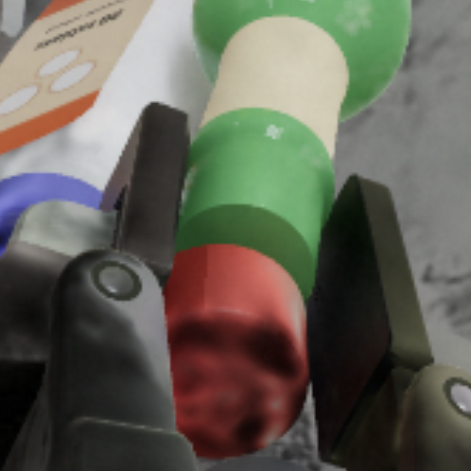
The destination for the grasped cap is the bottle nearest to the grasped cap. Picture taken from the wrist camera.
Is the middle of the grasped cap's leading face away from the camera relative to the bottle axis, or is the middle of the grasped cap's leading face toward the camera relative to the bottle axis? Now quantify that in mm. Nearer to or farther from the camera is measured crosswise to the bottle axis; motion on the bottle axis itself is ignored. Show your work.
Leading end at [220, 316], bottle at [240, 268]
Gap along the axis ≈ 1.1 mm
Pushed straight on, it lands at [221, 310]
Its miss has a component of 45.1 px away from the camera
Scale that way ≈ 5.86 px/mm
Offset = 45.1 / 5.86 = 7.7 mm
Answer: away, 7.7 mm
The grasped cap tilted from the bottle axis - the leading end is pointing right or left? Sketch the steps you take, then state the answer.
Leading end at [220, 316]
10 mm back along its center line: [215, 371]
If it were straight, that would be at [210, 370]
The difference has a component of 5.8 px right
At about 7.55 px/mm, that's 5.8 / 7.55 = 0.8 mm
Its back end leans asin(0.8 / 10) = 5° that way, so its leading end points left
Answer: left
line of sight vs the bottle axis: 39°
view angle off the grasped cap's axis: 41°
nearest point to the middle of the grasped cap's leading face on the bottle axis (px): [239, 273]
